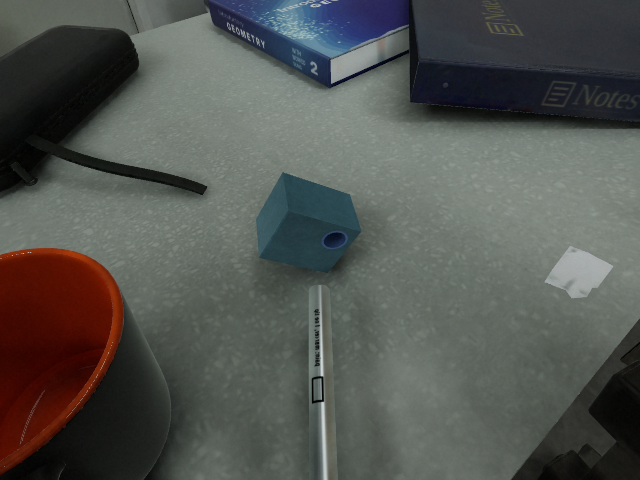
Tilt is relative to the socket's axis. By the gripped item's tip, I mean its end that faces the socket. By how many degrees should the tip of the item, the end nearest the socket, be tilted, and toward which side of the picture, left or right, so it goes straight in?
8° to the left
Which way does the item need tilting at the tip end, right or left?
Left
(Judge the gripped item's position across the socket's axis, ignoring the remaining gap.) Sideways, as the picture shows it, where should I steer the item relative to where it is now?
Further right
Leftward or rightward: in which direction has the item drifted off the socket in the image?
Leftward
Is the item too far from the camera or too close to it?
Too close to the camera, by 3.2 mm.
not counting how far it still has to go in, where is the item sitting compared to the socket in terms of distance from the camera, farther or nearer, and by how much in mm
nearer, 3.2 mm
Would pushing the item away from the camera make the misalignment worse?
No
